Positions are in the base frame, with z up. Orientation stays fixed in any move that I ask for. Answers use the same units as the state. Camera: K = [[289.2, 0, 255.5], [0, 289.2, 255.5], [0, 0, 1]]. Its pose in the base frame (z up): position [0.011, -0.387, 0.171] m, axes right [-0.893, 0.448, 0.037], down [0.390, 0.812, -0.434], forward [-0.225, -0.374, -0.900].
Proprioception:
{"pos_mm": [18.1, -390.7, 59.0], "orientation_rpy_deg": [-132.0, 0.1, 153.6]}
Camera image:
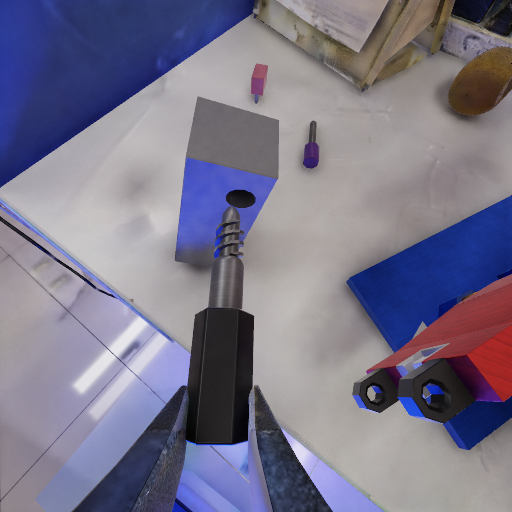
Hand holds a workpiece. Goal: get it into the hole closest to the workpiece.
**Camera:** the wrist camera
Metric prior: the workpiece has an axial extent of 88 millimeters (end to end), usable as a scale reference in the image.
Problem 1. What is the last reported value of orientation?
[-132.0, 0.1, 153.6]
